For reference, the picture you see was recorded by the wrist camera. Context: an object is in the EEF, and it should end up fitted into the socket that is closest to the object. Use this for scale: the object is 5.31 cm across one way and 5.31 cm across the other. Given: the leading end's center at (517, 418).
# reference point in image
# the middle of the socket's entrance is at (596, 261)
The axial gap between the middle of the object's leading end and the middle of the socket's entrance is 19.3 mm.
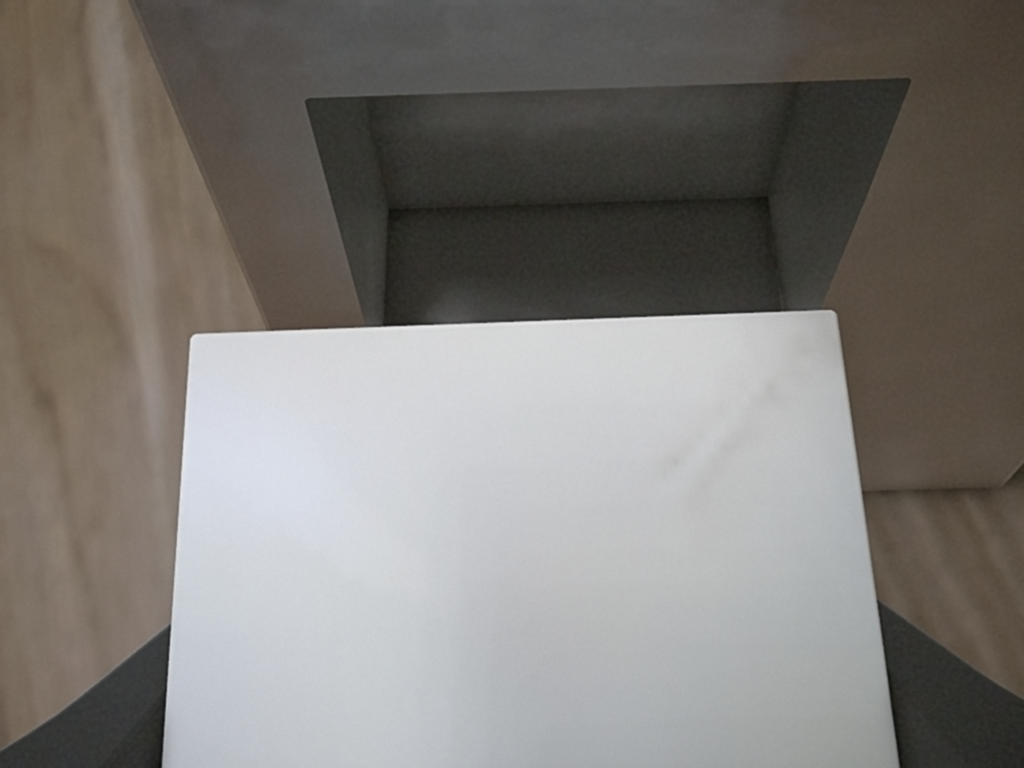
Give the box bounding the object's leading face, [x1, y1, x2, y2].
[188, 307, 838, 490]

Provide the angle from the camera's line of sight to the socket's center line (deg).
56 degrees

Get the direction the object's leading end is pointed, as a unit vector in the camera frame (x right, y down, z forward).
[-0.03, -0.94, 0.33]

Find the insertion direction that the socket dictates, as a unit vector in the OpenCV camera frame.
[-0.02, -0.88, 0.47]

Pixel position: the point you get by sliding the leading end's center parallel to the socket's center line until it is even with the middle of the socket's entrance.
(513, 263)

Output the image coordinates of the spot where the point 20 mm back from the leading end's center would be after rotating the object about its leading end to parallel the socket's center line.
(522, 606)

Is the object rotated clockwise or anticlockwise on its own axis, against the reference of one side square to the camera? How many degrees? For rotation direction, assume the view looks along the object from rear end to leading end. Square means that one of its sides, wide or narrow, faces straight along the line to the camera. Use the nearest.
0 degrees

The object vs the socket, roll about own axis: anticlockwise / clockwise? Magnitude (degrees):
0 degrees

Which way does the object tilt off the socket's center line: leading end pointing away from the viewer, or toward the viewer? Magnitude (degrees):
toward, 9 degrees

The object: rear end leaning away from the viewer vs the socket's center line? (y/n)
yes

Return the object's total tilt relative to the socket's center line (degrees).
9 degrees
